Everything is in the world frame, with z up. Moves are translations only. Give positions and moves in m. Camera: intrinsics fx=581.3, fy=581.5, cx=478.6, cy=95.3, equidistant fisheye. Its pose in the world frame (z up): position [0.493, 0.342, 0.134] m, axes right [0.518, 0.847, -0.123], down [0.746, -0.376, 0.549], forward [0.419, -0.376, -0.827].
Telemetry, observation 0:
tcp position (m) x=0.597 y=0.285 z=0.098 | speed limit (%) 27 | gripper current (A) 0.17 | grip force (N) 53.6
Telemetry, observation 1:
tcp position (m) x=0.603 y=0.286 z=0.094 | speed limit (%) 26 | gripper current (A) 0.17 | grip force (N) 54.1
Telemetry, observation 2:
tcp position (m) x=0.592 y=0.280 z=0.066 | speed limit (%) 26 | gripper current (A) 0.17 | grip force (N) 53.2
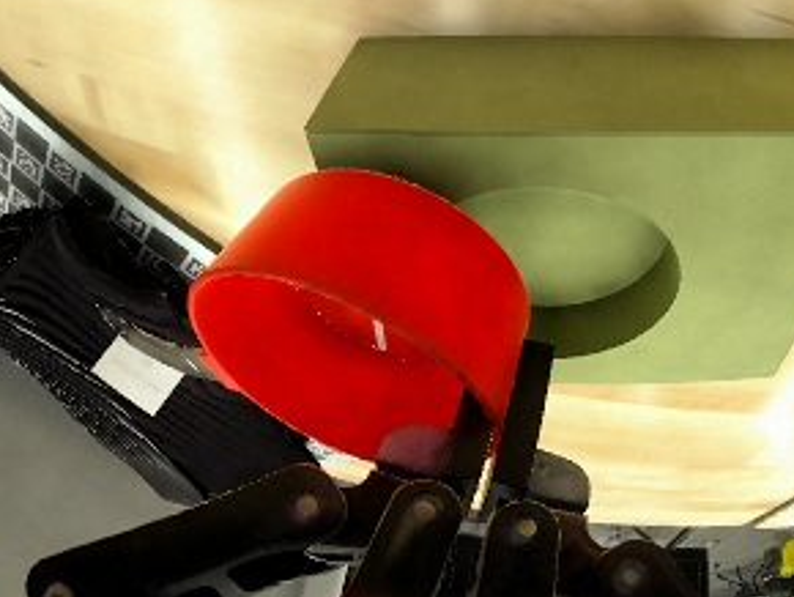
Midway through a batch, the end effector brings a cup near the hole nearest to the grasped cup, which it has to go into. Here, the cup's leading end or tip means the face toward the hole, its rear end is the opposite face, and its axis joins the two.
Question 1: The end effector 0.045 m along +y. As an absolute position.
x=0.592 y=0.325 z=0.066
